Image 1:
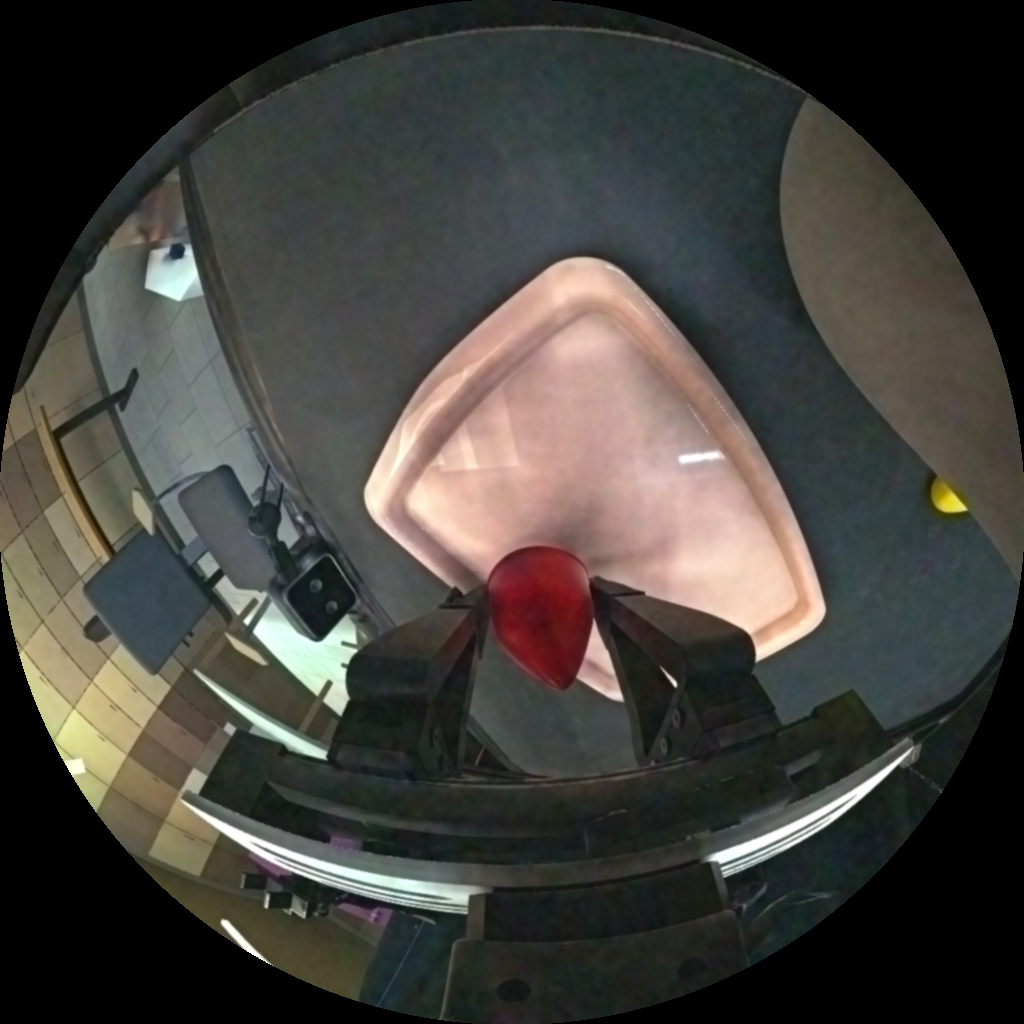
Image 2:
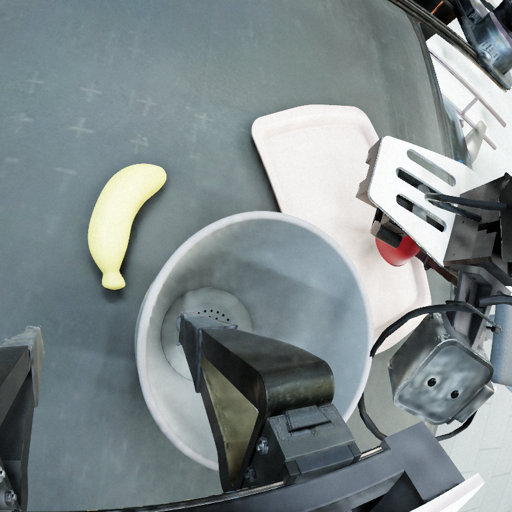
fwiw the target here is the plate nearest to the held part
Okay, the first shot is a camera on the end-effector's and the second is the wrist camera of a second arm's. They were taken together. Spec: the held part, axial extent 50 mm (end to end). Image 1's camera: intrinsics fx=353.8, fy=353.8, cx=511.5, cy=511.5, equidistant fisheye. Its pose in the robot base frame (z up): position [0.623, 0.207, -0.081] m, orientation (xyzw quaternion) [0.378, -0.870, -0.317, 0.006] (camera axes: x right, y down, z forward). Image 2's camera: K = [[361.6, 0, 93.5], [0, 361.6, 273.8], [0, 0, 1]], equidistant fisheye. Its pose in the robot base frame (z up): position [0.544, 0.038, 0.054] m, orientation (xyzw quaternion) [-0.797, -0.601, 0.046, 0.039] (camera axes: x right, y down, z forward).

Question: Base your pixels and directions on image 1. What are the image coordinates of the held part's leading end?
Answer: x=539, y=583
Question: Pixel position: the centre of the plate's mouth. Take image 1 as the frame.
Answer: x=622, y=579
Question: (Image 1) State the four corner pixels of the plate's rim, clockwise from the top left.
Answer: x=590, y=262, x=819, y=620, x=618, y=703, x=365, y=511
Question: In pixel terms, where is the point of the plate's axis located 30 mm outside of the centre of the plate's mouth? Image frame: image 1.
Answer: x=621, y=634
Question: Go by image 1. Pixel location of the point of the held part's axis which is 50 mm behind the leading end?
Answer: x=551, y=691
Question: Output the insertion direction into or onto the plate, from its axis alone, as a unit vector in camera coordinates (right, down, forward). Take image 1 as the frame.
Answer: [0.23, -0.56, 0.80]
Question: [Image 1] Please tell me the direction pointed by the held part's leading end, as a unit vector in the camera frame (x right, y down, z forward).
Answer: [-0.02, -0.55, 0.83]
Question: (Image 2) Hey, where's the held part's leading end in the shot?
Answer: x=393, y=242
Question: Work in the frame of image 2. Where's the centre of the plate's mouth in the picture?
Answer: x=359, y=220
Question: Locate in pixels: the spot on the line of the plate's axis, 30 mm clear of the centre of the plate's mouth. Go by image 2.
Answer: x=381, y=211
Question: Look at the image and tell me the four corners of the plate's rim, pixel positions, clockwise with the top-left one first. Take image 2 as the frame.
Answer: x=253, y=125, x=364, y=110, x=432, y=306, x=331, y=362
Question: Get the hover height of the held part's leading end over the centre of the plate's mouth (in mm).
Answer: 11.8 mm
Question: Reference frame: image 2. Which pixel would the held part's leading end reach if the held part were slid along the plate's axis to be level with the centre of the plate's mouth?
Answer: x=384, y=245
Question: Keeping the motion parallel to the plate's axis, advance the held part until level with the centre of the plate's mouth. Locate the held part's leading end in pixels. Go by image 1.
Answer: x=544, y=564
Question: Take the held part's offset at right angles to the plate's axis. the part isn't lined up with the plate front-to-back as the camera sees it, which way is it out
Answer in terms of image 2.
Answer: back, away from the camera
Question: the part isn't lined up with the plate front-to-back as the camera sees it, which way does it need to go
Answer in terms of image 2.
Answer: forward, toward the camera
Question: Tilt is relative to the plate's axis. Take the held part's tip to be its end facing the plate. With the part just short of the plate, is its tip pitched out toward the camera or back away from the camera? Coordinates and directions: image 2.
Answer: Back away from the camera
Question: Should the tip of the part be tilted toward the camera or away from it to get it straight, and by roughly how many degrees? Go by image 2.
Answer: Toward the camera, 11°
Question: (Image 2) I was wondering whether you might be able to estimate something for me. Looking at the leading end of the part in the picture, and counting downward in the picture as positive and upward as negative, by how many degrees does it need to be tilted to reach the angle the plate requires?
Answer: -10°
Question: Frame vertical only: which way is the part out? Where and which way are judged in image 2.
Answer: Toward the bottom
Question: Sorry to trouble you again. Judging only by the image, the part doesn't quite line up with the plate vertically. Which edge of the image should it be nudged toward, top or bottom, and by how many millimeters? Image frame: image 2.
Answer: Top, 27.3 mm
